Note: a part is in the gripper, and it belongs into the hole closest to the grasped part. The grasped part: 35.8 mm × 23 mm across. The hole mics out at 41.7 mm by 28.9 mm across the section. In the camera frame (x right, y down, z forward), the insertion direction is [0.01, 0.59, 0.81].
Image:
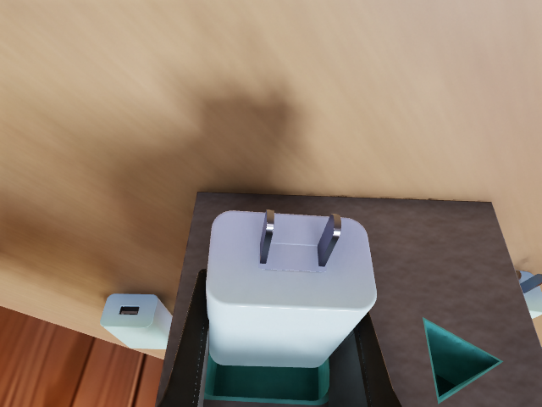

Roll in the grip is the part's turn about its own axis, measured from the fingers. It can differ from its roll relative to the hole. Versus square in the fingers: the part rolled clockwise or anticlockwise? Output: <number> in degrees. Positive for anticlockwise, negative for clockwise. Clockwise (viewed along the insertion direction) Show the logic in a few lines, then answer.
Across its leading end, its midline runs from [211, 326] to [324, 330]
Square in the fingers, that would run from [211, 327] to [324, 329]
So it's rolled about 1° clockwise
Final answer: -1

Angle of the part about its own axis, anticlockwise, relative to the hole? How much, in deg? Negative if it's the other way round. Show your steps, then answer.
Across its leading end, its midline runs from [211, 326] to [324, 330]
Matched to the hole, that would run from [211, 323] to [325, 333]
So it's rolled about 3° anticlockwise
Final answer: 3

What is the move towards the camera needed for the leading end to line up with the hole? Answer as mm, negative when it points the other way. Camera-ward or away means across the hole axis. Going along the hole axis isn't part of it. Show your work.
Leading end at [268, 328], hole at [265, 350]
Gap along the axis ≈ 10.1 mm
Pushed straight in, it lands at [269, 338]
Its miss has a component of 11.4 px further from the camera
Scale that way ≈ 3.08 px/mm
Offset = 11.4 / 3.08 = 3.7 mm
Final answer: 3.7

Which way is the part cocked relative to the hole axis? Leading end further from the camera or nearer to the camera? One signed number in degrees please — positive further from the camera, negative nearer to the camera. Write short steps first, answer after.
Leading end at [268, 328]
50 mm back along its center line: [294, 252]
If it were straight, that would be at [266, 250]
The difference has a component of 2.5 px nearer to the camera
At about 4.18 px/mm, that's 2.5 / 4.18 = 0.6 mm
Its back end leans asin(0.6 / 50) = 1° that way, so its leading end points further from the camera
Final answer: 1

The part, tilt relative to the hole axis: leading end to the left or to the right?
Left

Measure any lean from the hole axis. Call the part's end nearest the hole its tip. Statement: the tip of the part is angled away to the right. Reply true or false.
false

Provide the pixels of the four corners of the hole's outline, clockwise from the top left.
[208, 305], [327, 310], [330, 401], [195, 394]
